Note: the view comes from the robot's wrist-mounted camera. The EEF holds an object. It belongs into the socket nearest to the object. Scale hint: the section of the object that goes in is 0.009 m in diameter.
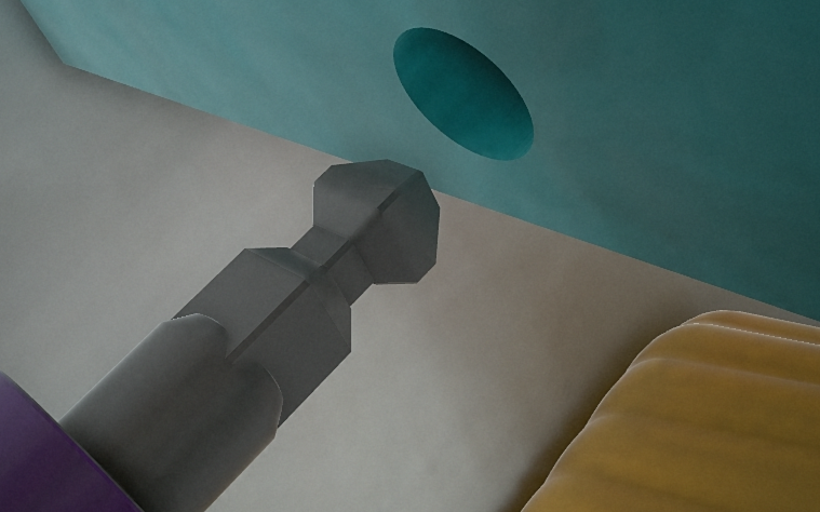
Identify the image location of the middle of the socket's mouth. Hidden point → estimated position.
(461, 96)
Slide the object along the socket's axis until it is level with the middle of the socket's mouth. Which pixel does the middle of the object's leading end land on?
(478, 114)
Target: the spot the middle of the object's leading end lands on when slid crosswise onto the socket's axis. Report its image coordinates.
(398, 163)
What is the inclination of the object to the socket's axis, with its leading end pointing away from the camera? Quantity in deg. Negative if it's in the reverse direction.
-1
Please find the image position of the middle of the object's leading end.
(415, 181)
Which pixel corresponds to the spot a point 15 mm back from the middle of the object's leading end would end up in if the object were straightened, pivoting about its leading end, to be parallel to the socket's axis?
(249, 362)
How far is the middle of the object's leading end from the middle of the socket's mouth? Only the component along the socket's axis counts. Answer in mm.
6 mm
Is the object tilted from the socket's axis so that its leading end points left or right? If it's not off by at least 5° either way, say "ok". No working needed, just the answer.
ok
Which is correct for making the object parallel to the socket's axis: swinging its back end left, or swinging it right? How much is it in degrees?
2° right
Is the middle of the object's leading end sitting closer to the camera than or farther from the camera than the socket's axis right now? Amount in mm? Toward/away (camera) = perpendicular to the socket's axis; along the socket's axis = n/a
0 mm
